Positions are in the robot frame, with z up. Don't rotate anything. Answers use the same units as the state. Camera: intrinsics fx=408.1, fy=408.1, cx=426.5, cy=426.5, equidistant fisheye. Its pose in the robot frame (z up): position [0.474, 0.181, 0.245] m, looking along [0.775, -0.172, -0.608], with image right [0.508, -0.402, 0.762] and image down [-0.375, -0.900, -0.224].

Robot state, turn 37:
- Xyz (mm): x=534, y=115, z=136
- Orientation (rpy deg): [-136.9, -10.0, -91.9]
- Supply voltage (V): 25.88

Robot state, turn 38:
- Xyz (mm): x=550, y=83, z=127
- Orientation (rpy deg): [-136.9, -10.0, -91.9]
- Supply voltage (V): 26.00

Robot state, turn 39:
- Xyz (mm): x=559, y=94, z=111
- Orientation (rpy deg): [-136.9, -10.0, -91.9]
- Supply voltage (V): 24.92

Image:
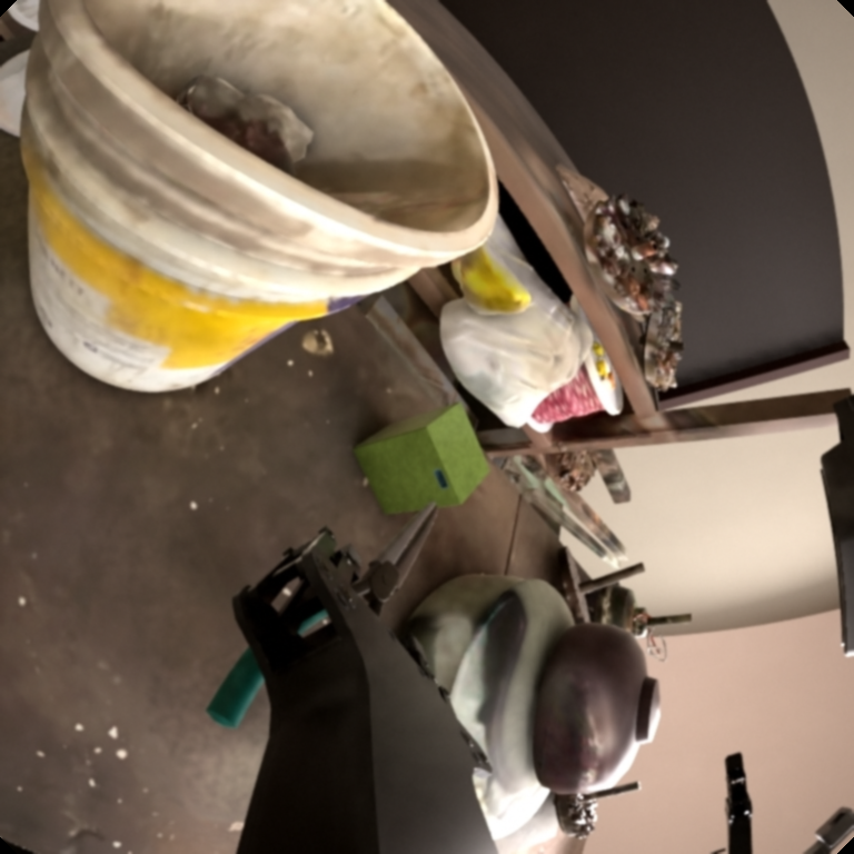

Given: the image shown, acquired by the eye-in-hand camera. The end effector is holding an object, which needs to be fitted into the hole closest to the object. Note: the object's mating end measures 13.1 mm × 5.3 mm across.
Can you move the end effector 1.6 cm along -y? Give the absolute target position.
x=559, y=78, z=111

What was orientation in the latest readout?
[-136.9, -10.0, -91.9]
